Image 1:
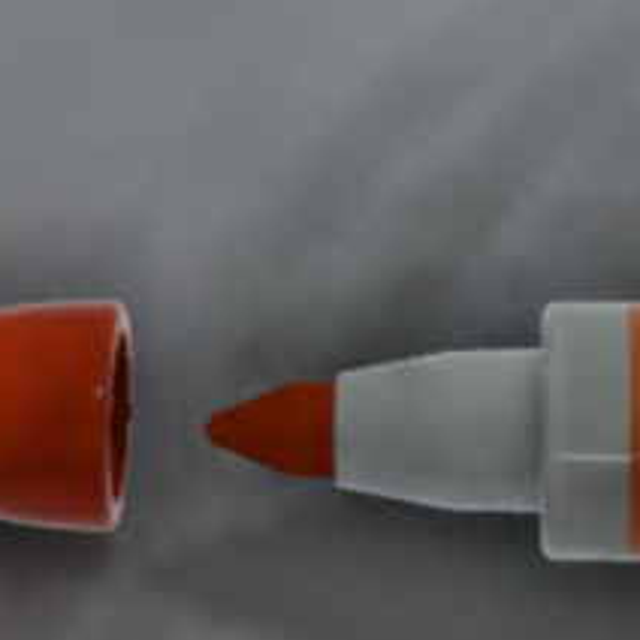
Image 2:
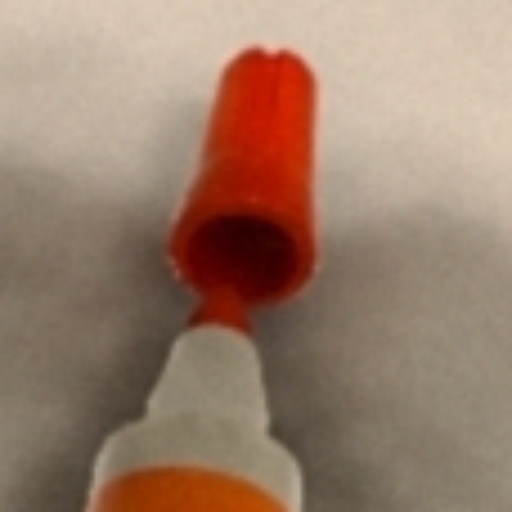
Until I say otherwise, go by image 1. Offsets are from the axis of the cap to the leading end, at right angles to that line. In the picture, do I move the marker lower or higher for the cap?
Move it higher in the picture.

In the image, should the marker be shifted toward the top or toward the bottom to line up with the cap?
Toward the top

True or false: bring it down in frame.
False

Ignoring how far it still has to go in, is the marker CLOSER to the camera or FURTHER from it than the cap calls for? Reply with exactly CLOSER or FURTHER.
CLOSER

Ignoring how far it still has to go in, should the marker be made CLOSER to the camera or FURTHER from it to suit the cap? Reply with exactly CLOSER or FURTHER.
FURTHER
